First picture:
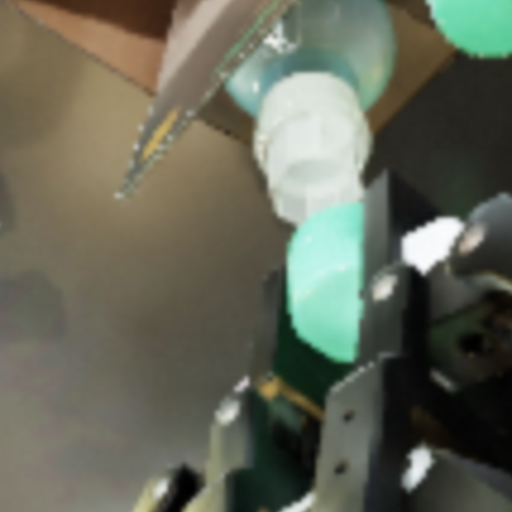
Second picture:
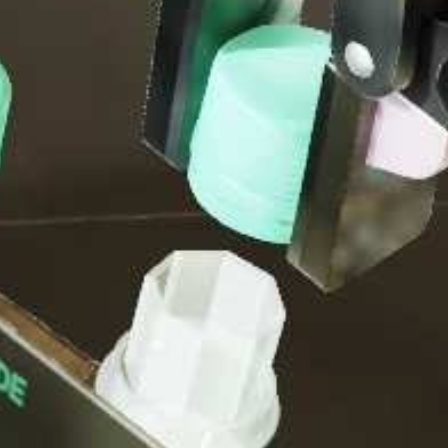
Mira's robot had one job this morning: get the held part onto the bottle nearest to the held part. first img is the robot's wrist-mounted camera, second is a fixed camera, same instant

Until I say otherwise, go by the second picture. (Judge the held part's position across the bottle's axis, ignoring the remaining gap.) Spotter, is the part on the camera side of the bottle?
No

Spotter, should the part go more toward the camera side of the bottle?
Yes

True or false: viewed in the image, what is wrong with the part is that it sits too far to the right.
True

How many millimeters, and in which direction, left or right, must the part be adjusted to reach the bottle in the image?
4.1 mm, left

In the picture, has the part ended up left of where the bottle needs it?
No
